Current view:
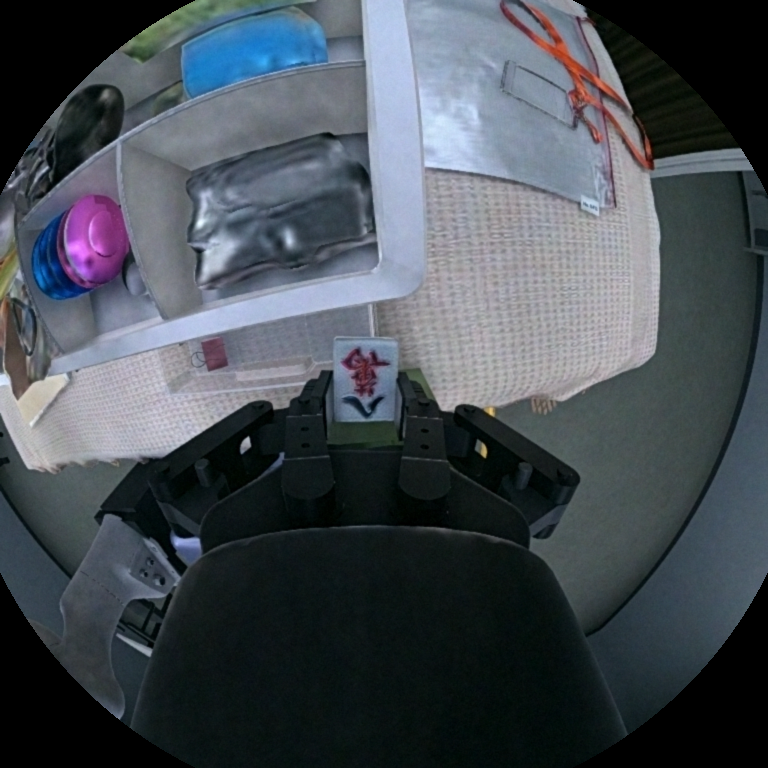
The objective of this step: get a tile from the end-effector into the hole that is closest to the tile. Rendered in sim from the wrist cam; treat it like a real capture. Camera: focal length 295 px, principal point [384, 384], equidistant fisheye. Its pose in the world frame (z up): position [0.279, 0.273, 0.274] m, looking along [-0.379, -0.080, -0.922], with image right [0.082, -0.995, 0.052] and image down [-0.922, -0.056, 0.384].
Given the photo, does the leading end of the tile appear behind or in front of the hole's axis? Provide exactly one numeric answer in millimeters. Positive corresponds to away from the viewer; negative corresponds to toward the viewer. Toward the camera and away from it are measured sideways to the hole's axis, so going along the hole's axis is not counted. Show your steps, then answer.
Leading end at [363, 416], hole at [367, 452]
Gap along the axis ≈ 24.1 mm
Pushed straight in, it lands at [367, 452]
Its miss has a component of 0.1 px away from the viewer
Scale that way ≈ 1.0 px/mm
Offset = 0.1 / 1.0 = 0.1 mm
Answer: +0.1
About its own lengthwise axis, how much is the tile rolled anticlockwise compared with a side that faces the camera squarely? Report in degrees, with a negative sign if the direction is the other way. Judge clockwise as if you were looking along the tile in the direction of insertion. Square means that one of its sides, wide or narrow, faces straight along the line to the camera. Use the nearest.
+7
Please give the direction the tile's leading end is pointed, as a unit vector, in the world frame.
[-0.98, -0.04, 0.20]
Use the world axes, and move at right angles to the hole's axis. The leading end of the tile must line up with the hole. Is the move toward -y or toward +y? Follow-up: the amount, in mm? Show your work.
Move to the right ≈ -0.1 mm, along [0.16, -0.99, -0.07]
Move away from the viewer ≈ -0.1 mm, along [-0.01, 0.07, -1.00]
y: -0.1 × -0.99 + -0.1 × 0.07 = 0.1 mm
Answer: +y, 0.1 mm
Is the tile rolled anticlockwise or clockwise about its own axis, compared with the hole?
anticlockwise
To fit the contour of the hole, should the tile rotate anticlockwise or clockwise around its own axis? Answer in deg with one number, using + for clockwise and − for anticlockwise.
+7
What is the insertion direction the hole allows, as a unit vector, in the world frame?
[-0.99, -0.16, 0.00]
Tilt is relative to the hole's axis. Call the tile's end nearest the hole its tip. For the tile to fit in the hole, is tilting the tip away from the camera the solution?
Yes
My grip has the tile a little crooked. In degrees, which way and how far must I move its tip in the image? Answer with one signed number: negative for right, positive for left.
-8°
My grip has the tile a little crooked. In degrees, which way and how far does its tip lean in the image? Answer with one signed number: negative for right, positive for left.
8°
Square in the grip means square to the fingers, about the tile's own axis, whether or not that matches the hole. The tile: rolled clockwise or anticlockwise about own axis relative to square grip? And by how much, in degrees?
anticlockwise, 6 degrees
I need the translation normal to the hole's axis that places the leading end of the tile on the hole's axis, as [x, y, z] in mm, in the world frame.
[0.0, 0.1, 0.1]
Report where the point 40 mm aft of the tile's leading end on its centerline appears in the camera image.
[364, 341]
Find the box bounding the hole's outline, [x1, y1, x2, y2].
[338, 439, 397, 465]
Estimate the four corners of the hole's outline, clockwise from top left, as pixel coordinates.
[340, 444], [394, 439], [397, 460], [338, 465]
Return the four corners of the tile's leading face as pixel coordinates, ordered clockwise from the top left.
[333, 411], [388, 410], [396, 421], [334, 422]
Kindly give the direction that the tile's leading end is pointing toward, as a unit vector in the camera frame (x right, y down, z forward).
[-0.03, 0.98, 0.19]
